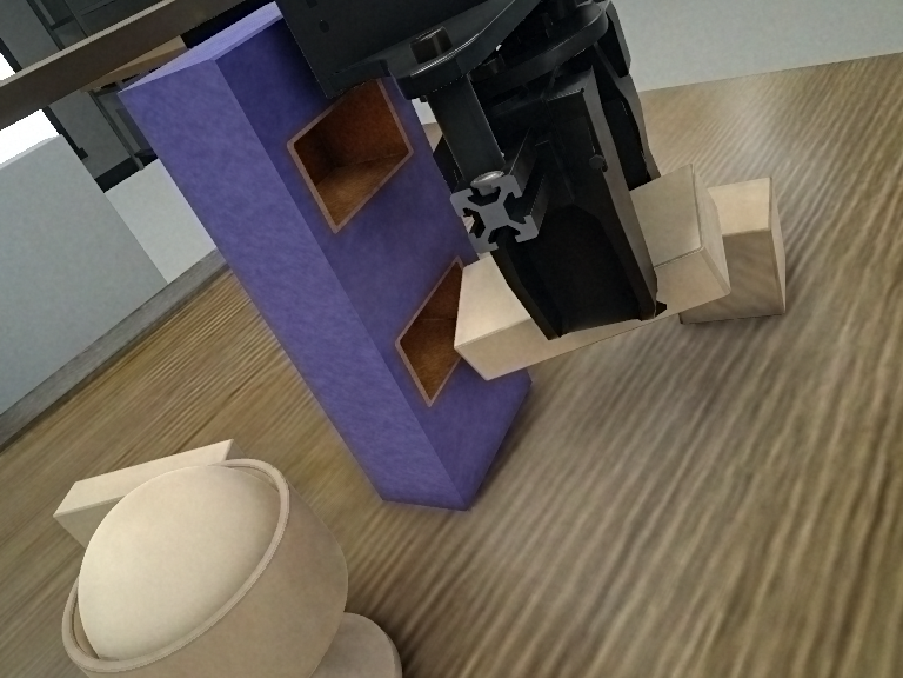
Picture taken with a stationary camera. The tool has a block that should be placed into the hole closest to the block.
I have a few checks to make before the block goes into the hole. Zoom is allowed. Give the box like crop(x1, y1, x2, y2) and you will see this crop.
crop(230, 0, 780, 550)
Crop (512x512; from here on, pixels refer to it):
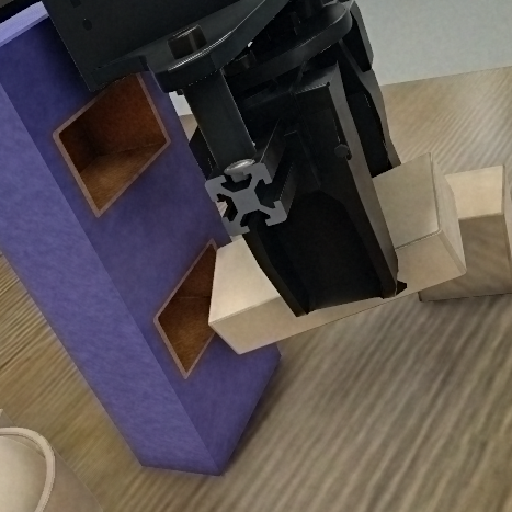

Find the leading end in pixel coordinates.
(226, 300)

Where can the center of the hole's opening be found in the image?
(199, 306)

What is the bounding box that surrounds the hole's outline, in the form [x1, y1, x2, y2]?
[156, 241, 235, 374]

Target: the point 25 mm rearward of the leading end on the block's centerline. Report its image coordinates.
(308, 267)

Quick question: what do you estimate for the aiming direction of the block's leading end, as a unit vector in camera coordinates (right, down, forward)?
[-0.80, 0.32, 0.50]

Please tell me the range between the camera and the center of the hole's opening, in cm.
18.8 cm

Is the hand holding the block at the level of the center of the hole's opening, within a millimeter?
no

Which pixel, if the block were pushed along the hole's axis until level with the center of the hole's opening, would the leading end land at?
(195, 302)

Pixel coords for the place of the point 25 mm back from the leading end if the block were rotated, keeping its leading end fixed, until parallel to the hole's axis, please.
(312, 297)

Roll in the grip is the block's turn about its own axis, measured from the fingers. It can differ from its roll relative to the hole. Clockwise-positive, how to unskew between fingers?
+13.6°

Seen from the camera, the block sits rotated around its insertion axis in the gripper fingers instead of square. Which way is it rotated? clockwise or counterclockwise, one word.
counterclockwise

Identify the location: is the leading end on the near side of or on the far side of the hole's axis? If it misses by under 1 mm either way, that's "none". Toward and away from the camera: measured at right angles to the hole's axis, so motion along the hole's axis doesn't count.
near side

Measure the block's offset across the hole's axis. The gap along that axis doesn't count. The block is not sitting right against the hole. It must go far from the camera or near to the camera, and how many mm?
Far from the camera, by 2 mm.

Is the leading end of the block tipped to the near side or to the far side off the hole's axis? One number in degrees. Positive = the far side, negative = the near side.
-2.8

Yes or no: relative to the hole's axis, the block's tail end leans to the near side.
no

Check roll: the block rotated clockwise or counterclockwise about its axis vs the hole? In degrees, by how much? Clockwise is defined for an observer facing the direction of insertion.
12.2° counterclockwise

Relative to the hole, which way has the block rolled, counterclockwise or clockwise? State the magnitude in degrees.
12.2° counterclockwise

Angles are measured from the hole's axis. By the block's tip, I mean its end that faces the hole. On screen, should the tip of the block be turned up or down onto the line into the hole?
up

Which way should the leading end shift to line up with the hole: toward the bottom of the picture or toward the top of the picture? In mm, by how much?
1 mm down

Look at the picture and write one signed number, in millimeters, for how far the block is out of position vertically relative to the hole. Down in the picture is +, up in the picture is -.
-1 mm
